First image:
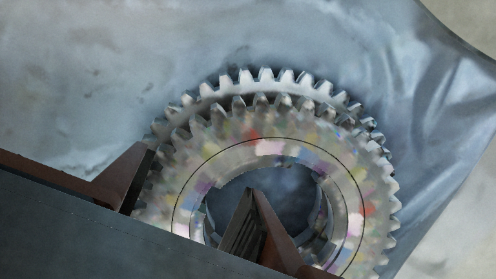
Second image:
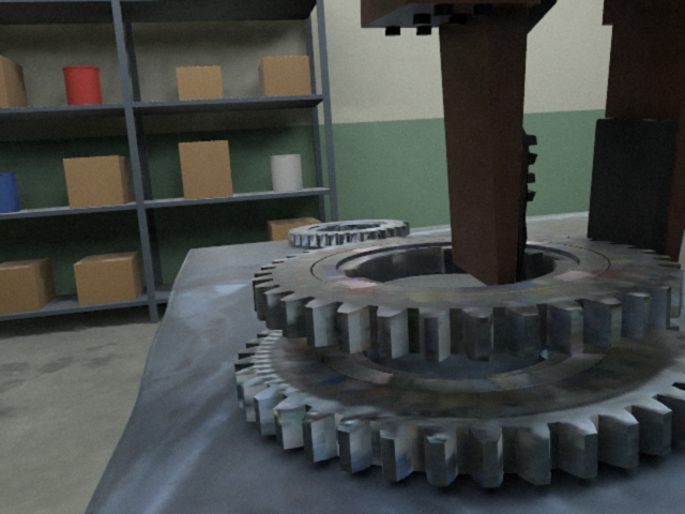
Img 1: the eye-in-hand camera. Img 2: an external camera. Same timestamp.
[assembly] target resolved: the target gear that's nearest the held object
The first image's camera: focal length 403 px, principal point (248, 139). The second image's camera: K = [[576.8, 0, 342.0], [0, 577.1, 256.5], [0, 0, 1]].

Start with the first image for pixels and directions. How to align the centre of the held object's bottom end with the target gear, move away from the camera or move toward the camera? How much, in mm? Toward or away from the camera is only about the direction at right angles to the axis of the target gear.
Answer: toward, 0.2 mm
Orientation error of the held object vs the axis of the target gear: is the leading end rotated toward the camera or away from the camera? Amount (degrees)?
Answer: away, 1 degree
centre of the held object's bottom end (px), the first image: (266, 216)
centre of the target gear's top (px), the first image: (264, 204)
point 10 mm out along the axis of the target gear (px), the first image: (267, 217)
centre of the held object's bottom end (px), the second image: (453, 298)
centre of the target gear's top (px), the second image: (455, 336)
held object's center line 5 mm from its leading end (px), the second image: (453, 278)
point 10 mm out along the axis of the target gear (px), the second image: (453, 296)
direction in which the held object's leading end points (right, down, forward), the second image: [0.06, 0.98, 0.17]
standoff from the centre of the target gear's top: 9.4 mm
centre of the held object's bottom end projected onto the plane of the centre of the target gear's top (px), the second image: (455, 335)
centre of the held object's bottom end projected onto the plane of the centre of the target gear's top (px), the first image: (263, 204)
